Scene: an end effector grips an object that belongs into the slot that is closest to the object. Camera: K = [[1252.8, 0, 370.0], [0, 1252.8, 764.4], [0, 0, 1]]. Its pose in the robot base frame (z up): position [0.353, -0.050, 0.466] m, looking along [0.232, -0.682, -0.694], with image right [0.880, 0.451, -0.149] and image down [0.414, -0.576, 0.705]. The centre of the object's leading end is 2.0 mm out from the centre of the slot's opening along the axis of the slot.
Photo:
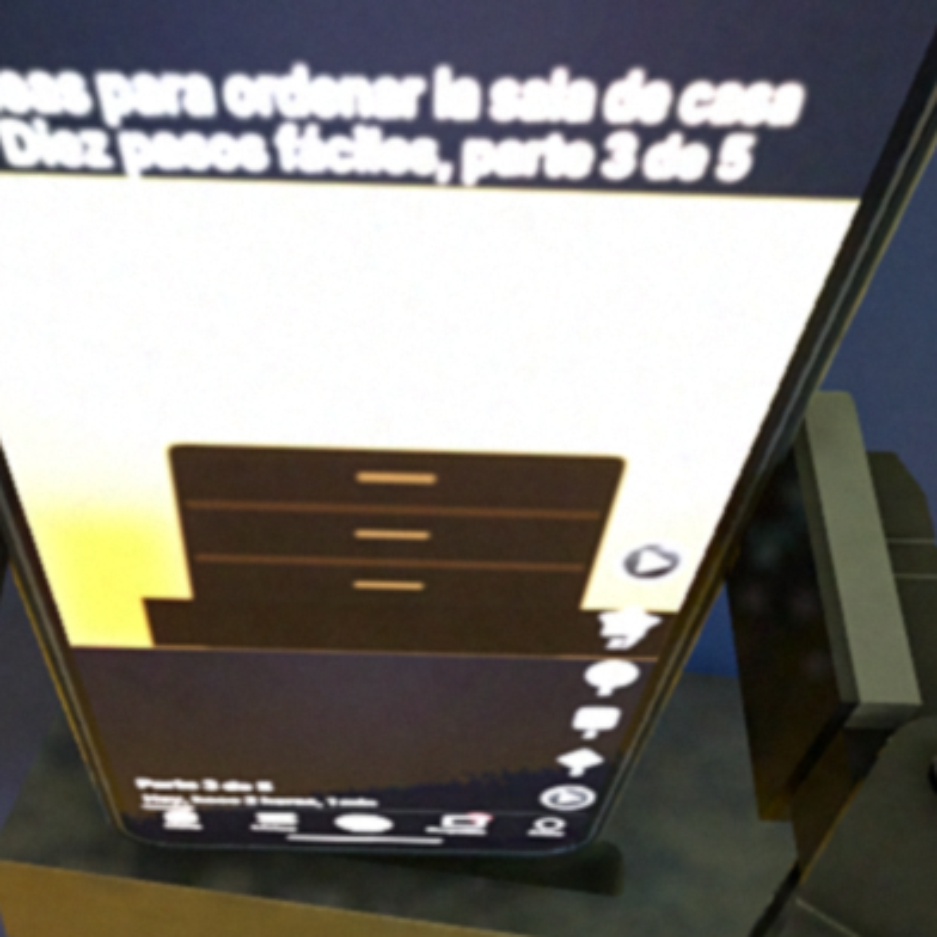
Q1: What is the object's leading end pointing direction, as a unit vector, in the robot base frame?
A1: [0.37, -0.88, -0.29]
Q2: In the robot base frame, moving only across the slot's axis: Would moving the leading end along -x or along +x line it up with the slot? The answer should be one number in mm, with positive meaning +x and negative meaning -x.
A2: +4.7
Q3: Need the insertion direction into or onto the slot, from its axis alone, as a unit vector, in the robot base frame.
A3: [0.41, -0.91, 0.00]
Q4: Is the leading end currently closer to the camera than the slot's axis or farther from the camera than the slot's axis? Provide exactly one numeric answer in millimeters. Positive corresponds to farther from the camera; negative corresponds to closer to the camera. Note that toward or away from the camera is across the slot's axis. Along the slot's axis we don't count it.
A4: -0.3
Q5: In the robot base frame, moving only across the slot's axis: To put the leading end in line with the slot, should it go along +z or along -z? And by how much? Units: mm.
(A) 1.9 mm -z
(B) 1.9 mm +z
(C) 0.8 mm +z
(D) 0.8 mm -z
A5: D
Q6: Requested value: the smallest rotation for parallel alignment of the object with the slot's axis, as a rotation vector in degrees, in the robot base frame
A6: [-15, -7, 2]
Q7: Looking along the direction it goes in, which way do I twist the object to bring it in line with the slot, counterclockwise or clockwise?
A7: Twist it 8° clockwise.
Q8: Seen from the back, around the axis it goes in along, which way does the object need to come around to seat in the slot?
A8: Clockwise
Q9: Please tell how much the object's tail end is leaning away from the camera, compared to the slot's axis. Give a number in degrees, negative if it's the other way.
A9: -17
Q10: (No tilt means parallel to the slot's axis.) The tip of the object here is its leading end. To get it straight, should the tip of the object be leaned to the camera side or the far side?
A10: Lean it 17° to the camera side.
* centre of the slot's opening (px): [386, 836]
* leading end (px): [355, 828]
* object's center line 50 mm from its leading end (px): [363, 666]
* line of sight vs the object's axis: 24°
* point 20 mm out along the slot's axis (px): [393, 750]
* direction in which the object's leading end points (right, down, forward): [-0.03, 0.45, 0.89]
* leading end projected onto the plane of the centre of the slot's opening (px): [354, 836]
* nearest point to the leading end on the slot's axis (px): [387, 828]
